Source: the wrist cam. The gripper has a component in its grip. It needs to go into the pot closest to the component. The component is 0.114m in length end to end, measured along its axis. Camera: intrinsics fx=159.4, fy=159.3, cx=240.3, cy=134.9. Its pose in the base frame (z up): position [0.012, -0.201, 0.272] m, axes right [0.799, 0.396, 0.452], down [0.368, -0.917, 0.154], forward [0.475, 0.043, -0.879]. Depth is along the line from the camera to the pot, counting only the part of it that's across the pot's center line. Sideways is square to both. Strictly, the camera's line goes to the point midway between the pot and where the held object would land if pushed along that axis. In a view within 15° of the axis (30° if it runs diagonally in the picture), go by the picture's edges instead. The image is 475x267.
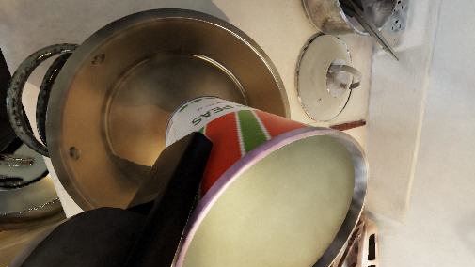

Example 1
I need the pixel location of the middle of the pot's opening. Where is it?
(207, 137)

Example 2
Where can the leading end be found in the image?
(208, 136)

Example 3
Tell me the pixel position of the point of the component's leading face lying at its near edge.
(171, 114)

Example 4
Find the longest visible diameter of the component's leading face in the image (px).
81 px

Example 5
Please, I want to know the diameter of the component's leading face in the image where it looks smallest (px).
75 px

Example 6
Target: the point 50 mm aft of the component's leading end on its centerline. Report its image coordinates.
(227, 158)

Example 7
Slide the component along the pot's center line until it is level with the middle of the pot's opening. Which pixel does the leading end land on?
(206, 135)

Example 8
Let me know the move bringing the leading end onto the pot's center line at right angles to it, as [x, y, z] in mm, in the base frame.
[1.3, -1.7, 0.0]

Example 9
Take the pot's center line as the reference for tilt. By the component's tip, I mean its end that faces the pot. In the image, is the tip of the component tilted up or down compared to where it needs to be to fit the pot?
up

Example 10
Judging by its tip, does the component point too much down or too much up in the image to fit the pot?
up

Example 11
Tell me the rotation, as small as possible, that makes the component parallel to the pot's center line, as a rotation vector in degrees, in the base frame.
[-8, -2, 0]

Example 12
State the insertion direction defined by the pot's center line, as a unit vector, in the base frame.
[0.00, 0.00, -1.00]

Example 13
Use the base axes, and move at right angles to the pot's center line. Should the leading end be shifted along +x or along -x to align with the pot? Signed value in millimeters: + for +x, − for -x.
1.3
